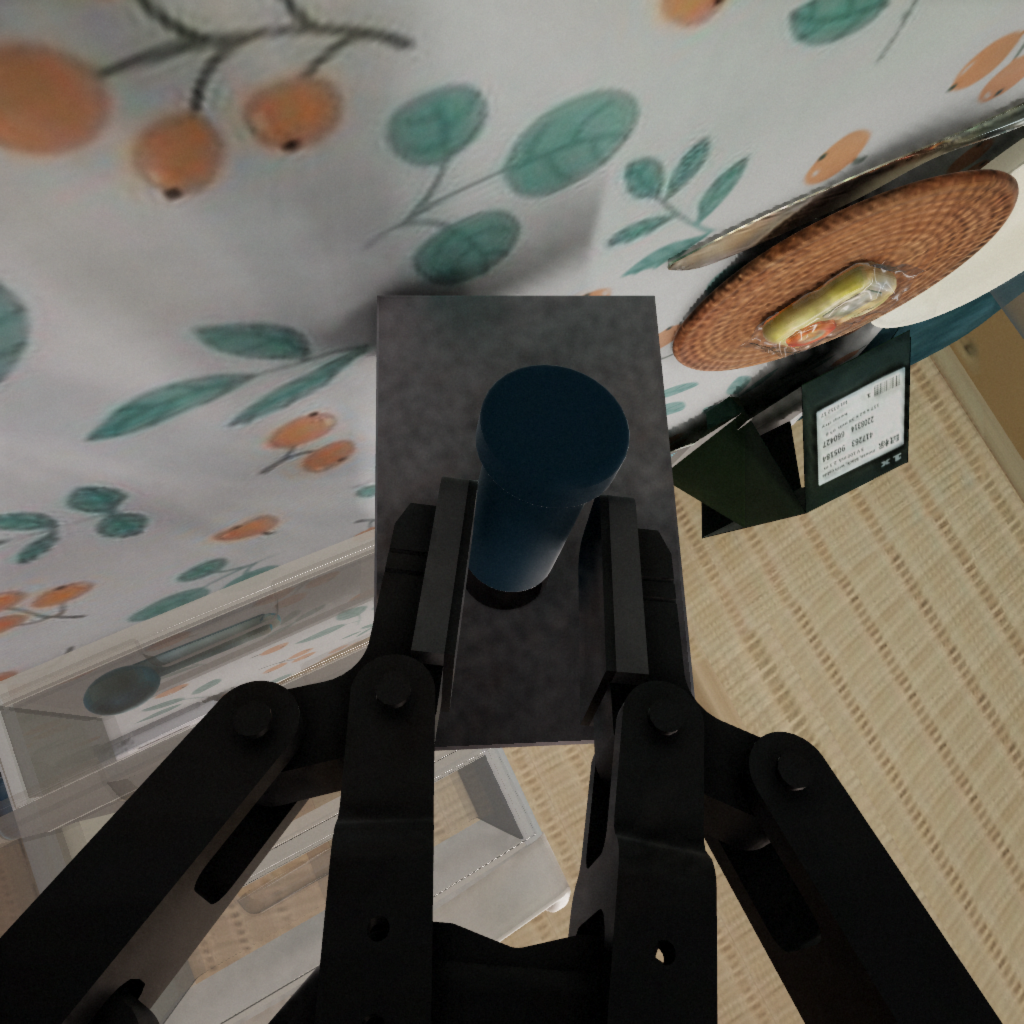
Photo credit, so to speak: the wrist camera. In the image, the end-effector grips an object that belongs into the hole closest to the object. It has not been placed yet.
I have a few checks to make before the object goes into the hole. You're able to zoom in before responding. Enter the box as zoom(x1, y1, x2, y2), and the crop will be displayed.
zoom(340, 370, 690, 720)
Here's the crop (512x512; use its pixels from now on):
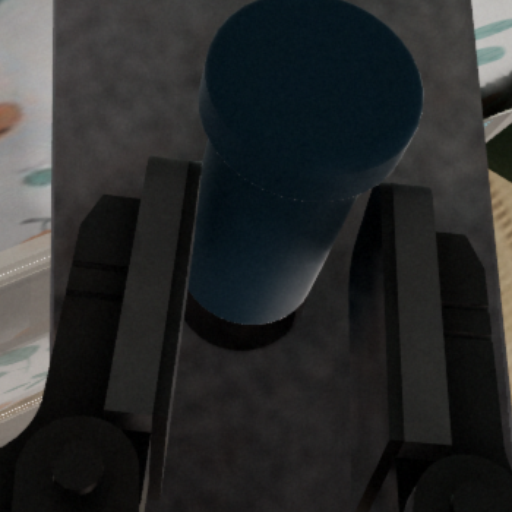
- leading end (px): (246, 263)
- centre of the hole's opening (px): (240, 283)
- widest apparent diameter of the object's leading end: 137 px
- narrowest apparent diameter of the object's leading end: 118 px
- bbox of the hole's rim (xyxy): [173, 217, 307, 350]
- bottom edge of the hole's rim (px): (240, 351)
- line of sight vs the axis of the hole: 11 deg
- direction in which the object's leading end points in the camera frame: [-0.18, 0.51, 0.84]
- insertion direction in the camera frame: [-0.06, 0.25, 0.97]
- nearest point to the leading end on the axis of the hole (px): (246, 265)
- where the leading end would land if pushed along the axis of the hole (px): (241, 281)
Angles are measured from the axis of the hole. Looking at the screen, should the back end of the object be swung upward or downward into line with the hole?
downward
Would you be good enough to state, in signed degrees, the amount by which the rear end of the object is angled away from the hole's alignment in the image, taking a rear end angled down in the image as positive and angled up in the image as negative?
-16°
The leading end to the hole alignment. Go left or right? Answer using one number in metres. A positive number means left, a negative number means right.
0.0001
